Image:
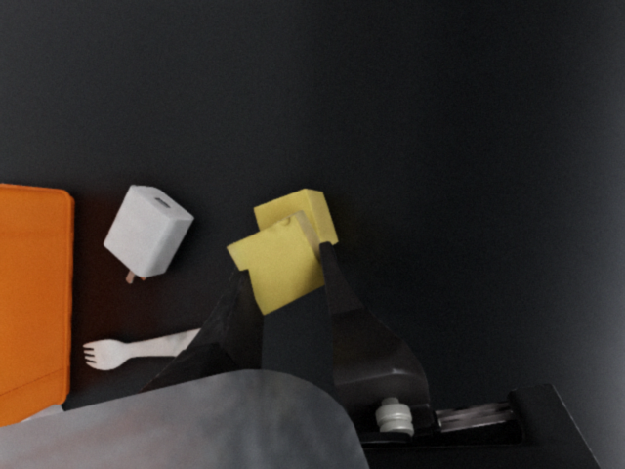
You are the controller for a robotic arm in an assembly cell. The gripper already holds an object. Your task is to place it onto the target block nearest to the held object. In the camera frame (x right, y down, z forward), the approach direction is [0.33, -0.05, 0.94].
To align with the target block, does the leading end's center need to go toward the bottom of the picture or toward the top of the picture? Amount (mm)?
14.0 mm up
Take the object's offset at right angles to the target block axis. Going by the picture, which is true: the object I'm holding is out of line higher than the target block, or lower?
lower
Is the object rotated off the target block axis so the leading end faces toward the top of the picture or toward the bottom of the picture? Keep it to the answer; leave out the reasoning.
Up
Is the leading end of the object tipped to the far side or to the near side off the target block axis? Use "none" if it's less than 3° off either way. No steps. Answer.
Far side
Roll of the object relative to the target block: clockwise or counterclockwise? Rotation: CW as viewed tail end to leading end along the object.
Counterclockwise
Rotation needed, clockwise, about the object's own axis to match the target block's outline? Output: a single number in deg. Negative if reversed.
10.7
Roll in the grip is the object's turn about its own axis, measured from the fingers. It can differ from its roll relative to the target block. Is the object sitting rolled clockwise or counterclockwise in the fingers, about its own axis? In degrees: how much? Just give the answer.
13.9° counterclockwise
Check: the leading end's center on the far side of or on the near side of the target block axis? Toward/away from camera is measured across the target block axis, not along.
Near side
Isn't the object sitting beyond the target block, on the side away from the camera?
No
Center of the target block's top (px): [286, 227]
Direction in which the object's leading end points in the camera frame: [0.11, -0.12, 0.99]
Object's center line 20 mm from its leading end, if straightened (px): [275, 256]
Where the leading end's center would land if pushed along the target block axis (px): [296, 250]
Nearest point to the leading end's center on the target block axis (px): [280, 227]
